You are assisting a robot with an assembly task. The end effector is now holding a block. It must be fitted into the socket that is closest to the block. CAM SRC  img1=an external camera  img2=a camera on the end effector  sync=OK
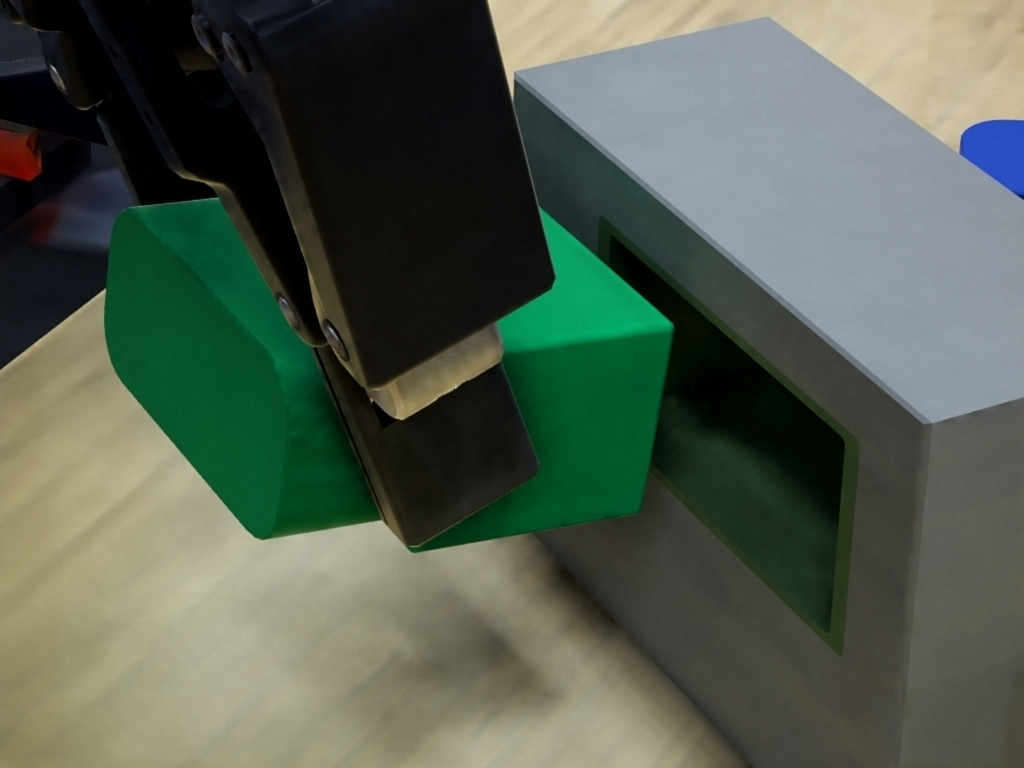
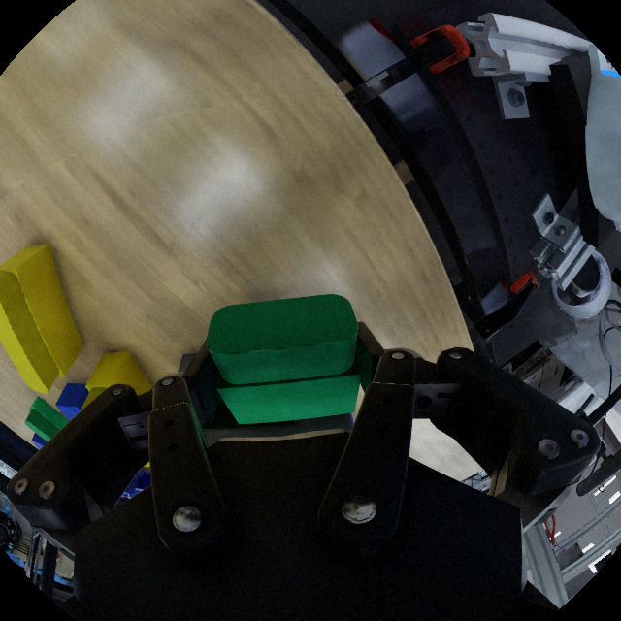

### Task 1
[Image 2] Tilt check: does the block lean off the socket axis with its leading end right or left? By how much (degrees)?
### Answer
3° right
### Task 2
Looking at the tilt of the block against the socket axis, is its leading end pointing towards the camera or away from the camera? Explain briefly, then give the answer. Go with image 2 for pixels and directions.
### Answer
Leading end at (294, 395)
50 mm back along its center line: (282, 335)
If it were straight, that would be at (284, 324)
The difference has a component of 9.3 px towards the camera
At about 1.49 px/mm, that's 9.3 / 1.49 = 6.2 mm
Its tail end leans asin(6.2 / 50) = 7° that way, so its leading end points away from the camera
Answer: Away
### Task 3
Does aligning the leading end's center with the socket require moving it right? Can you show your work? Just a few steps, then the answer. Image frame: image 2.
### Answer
Leading end at (294, 395), socket at (239, 405)
Gap along the axis ≈ 9.1 mm
Pushed straight in, it lands at (295, 404)
Its miss has a component of 54.6 px right
Scale that way ≈ 1.68 px/mm
Offset = 54.6 / 1.68 = 32.5 mm
Answer: No
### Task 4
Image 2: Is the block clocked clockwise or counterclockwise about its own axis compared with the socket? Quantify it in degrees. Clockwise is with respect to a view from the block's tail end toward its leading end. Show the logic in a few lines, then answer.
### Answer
Across its leading end, its midline runs from (239, 399) to (349, 388)
Matched to the socket, that would run from (239, 400) to (349, 387)
So it's rolled about 1° clockwise
Answer: 1° clockwise
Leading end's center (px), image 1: (548, 320)
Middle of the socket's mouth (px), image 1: (715, 427)
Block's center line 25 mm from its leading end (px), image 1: (400, 340)
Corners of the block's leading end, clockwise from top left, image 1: (460, 136), (676, 325), (641, 516), (435, 316)
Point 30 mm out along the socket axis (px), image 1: (530, 478)
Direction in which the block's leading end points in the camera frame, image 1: [0.86, -0.13, 0.49]
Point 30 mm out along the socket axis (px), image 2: (226, 372)
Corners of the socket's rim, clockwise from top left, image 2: (194, 387), (290, 381), (294, 423), (186, 428)
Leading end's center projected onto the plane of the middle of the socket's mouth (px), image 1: (601, 306)
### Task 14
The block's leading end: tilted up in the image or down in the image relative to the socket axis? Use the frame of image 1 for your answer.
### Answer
Down
